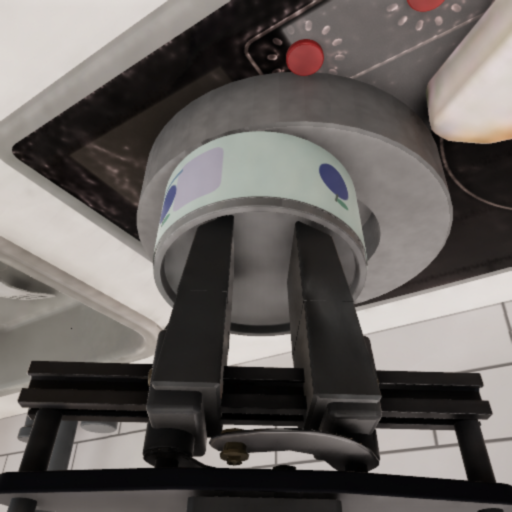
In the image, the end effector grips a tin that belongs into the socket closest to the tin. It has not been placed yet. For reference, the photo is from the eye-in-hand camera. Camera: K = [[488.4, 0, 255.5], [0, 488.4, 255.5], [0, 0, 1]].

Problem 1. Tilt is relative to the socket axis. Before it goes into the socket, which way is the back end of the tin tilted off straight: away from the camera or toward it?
The back end is tilted 6° toward the camera.

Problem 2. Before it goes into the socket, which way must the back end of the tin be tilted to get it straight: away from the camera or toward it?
The back end must be tilted 6° away from the camera.

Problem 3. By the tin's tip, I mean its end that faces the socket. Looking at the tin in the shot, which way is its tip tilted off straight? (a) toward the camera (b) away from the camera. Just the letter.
b

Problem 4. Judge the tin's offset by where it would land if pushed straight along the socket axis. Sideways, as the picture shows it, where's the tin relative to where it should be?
Too far left

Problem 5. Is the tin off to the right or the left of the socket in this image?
The left

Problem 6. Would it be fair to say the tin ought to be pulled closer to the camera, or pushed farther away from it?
pushed
